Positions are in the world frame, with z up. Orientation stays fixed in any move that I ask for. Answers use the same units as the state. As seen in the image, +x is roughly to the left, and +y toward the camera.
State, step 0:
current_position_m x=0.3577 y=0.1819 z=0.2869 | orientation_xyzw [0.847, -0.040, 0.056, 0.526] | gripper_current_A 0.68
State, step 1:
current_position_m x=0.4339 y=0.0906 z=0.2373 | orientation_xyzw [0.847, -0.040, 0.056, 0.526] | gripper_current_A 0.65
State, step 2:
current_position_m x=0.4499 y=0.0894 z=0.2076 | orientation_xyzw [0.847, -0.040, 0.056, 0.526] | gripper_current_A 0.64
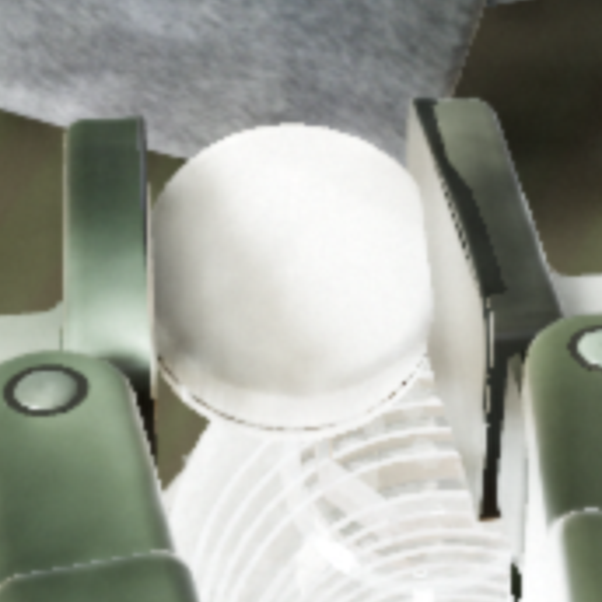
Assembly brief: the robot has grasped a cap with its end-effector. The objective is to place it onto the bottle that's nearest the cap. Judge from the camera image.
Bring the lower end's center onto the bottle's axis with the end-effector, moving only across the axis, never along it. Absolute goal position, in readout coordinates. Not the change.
x=0.4388 y=0.1000 z=0.2076
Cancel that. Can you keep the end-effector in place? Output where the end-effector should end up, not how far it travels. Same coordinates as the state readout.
x=0.4499 y=0.0894 z=0.2076
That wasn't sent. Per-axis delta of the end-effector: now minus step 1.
x=0.0160 y=-0.0012 z=-0.0297
